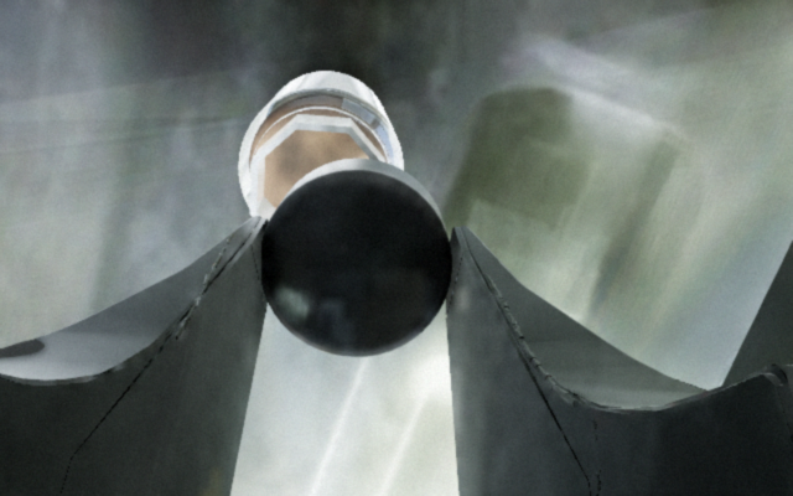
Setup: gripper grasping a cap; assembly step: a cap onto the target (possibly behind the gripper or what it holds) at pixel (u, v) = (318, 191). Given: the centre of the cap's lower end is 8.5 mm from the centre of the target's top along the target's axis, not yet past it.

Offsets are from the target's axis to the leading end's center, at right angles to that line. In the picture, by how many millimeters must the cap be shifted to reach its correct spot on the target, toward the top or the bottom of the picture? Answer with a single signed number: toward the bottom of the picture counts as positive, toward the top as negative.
-10 mm
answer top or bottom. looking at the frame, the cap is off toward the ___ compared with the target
bottom
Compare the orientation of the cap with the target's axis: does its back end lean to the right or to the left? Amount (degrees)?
4 deg left
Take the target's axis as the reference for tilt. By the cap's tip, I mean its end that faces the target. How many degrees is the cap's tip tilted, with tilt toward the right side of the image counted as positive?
4°
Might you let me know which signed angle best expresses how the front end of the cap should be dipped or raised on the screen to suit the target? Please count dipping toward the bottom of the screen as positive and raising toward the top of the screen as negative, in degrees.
-4°
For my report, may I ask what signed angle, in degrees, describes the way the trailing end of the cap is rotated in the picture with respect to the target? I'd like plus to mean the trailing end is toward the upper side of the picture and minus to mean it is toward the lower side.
+4°
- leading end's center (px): [359, 245]
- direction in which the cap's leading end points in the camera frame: [-0.01, -0.22, 0.97]
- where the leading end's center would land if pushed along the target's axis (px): [358, 234]
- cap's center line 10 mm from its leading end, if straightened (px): [360, 260]
